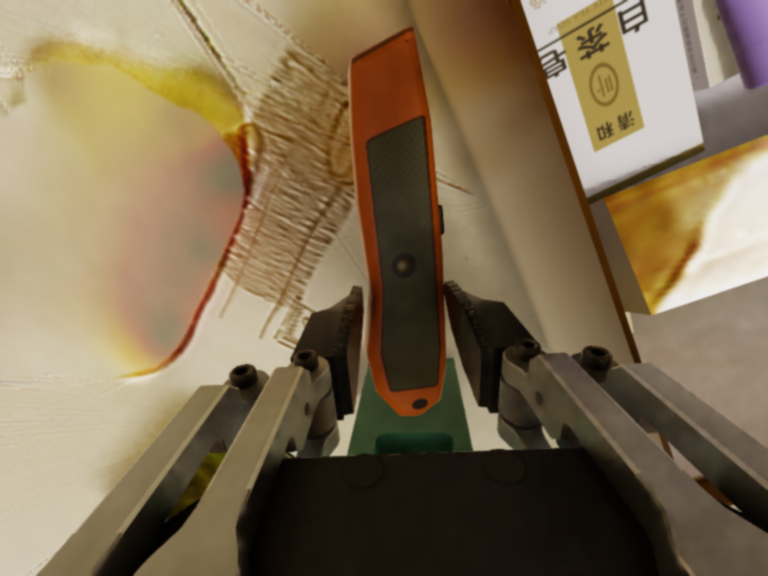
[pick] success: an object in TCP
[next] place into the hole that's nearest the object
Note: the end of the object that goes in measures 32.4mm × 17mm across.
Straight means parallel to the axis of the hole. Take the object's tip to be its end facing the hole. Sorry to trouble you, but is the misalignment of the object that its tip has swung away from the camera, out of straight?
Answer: No
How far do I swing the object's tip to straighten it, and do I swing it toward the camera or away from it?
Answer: 2°, away from the camera
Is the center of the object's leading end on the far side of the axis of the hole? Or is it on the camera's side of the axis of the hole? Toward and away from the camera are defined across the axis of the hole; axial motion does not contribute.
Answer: far side
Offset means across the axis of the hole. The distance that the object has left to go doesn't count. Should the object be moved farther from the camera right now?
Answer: No
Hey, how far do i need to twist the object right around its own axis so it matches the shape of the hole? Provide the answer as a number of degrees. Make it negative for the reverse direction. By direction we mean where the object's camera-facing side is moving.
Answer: -15
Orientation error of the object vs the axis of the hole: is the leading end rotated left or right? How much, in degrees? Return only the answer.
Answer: 0°
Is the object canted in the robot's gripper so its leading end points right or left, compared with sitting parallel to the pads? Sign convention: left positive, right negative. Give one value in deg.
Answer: -2
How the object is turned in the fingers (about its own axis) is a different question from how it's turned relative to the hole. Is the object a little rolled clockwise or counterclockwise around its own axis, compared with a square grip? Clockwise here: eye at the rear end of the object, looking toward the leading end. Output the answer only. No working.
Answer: counterclockwise
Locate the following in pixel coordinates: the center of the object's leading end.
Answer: (411, 408)
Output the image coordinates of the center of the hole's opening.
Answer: (414, 450)
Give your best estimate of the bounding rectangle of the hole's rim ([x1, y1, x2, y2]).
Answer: [372, 432, 455, 471]
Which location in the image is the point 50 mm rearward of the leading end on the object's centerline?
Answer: (402, 307)
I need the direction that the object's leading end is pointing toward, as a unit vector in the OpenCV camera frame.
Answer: [0.10, 0.95, 0.29]
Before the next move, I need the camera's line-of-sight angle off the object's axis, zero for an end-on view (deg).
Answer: 53°
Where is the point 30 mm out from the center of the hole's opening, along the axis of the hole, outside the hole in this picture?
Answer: (409, 397)
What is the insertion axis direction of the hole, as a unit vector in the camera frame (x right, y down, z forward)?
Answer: [0.09, 0.94, 0.33]
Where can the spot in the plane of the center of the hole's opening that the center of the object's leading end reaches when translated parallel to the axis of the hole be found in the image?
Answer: (413, 441)
